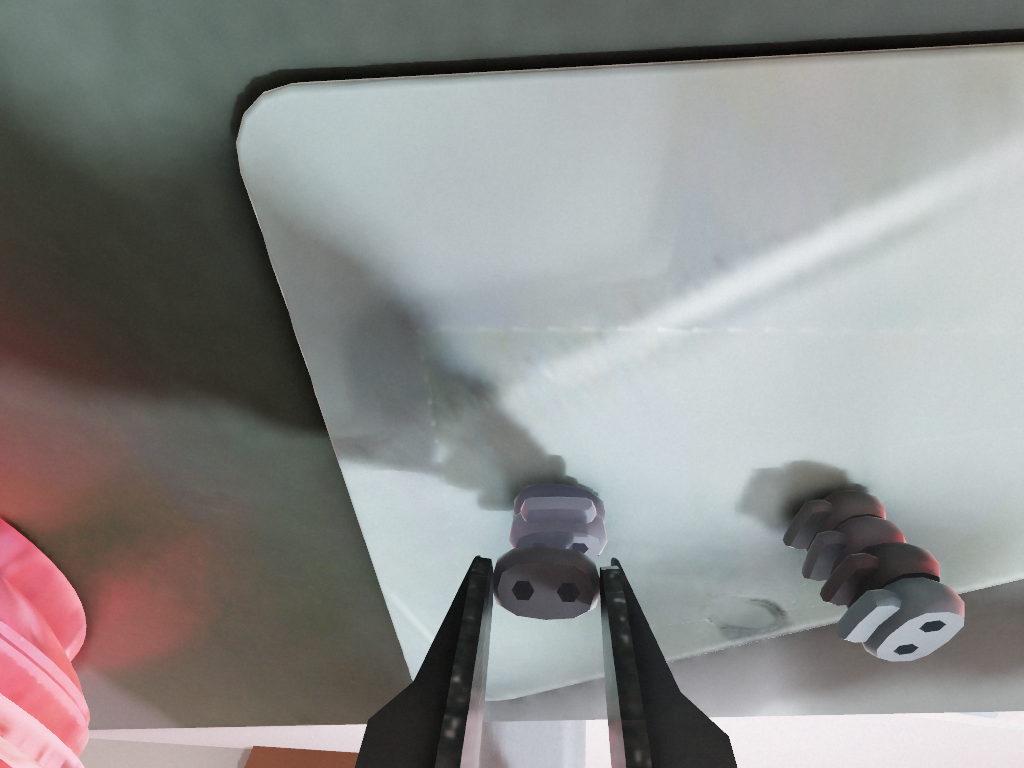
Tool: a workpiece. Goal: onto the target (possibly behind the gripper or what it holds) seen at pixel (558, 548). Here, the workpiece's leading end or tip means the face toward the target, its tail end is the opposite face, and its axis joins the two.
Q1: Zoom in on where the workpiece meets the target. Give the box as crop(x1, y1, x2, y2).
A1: crop(430, 450, 670, 690)
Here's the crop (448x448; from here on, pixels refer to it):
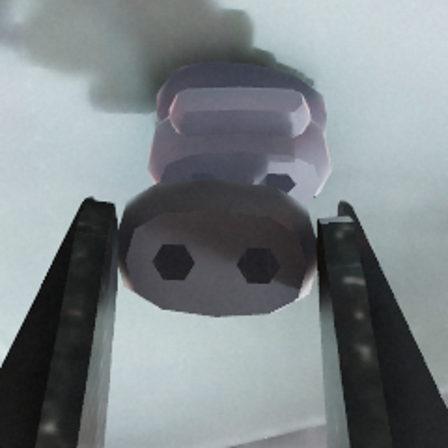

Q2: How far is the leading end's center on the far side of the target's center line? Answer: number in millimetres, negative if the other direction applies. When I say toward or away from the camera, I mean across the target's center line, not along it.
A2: 0

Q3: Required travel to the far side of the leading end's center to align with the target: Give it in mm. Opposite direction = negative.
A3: 0

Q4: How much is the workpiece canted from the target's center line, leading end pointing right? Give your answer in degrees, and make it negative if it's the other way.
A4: 0

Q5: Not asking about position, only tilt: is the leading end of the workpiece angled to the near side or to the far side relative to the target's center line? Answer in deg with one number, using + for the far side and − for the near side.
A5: 28

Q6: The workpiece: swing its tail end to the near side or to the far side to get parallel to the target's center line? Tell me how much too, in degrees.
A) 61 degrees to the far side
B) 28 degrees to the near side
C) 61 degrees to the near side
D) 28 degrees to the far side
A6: D

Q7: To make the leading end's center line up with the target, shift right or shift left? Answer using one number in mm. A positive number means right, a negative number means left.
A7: 3
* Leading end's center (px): [216, 229]
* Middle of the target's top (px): [240, 183]
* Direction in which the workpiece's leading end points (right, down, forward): [0.08, -0.11, 0.99]
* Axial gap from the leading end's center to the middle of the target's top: 6 mm
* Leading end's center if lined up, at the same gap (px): [242, 231]
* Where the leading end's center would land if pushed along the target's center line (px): [215, 182]
